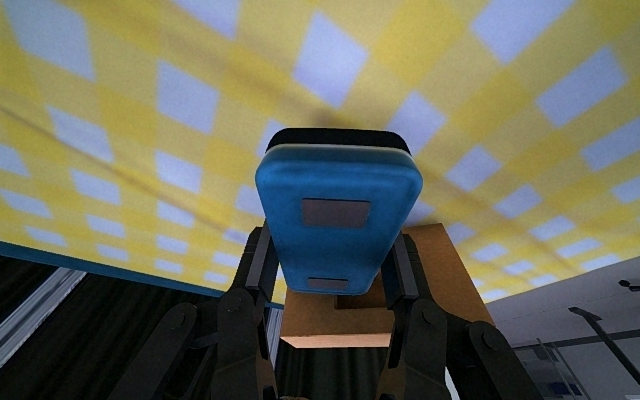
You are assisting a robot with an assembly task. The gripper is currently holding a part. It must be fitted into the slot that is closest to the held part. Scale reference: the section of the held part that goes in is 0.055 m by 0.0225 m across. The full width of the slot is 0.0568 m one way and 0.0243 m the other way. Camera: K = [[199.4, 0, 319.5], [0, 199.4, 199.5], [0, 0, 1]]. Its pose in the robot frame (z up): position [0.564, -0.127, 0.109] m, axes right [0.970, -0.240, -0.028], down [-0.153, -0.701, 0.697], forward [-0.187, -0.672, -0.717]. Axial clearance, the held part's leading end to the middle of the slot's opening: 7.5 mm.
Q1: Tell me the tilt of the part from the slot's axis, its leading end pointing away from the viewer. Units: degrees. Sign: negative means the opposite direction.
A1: 7

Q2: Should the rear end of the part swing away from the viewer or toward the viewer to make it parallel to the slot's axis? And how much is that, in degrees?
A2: away, 7 degrees

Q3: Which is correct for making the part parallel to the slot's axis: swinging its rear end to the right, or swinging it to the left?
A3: left

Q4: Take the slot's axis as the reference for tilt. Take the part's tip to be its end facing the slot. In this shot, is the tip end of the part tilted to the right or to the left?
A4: It's tilted to the left.

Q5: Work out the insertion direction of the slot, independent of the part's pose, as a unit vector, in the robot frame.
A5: [0.00, -1.00, 0.00]

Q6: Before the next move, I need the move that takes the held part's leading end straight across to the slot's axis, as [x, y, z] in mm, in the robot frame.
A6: [31.8, 0.0, 7.1]

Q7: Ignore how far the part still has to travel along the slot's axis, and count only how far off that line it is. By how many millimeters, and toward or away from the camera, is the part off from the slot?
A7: 14.7 mm away from the camera.

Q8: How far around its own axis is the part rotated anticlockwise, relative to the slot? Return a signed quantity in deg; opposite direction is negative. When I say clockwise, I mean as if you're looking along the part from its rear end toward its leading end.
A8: -2

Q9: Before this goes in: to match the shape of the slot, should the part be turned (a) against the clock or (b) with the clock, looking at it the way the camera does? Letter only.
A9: a

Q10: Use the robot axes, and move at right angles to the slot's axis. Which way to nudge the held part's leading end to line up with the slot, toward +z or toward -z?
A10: +z

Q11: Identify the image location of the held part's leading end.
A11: [326, 278]

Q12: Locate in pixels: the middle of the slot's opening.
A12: [372, 289]

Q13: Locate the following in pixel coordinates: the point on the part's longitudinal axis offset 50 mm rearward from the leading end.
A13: [330, 243]

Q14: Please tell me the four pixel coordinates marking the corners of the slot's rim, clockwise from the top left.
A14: [333, 276], [409, 269], [420, 305], [334, 310]

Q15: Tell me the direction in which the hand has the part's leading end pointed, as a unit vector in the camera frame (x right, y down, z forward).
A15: [-0.01, 0.68, 0.73]

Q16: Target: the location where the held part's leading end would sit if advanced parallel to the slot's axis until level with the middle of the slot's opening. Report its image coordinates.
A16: [329, 282]

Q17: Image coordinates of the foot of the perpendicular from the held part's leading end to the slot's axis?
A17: [372, 285]

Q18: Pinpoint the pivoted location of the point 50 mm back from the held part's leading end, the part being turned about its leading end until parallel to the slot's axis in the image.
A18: [308, 240]

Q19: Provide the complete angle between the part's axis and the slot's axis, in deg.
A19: 15 degrees
